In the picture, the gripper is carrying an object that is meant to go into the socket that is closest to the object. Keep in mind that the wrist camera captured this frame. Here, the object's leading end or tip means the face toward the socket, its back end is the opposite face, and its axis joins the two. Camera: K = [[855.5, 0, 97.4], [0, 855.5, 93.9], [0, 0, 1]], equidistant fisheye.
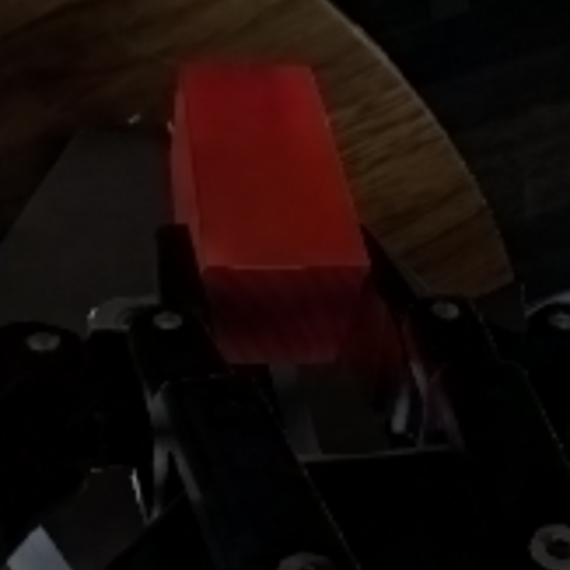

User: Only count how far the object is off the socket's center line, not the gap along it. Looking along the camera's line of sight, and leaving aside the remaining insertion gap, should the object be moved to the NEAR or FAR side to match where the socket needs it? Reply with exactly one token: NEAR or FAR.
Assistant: NEAR
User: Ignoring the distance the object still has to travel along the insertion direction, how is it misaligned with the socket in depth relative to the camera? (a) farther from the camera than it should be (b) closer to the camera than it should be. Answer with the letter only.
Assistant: a
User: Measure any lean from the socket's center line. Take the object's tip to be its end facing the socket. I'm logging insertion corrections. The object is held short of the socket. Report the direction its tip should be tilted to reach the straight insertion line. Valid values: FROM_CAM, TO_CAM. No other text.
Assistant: TO_CAM
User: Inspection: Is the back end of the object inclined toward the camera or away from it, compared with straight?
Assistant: The back end is inclined 12° toward the camera.
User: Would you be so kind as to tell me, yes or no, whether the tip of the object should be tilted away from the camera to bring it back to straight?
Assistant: No
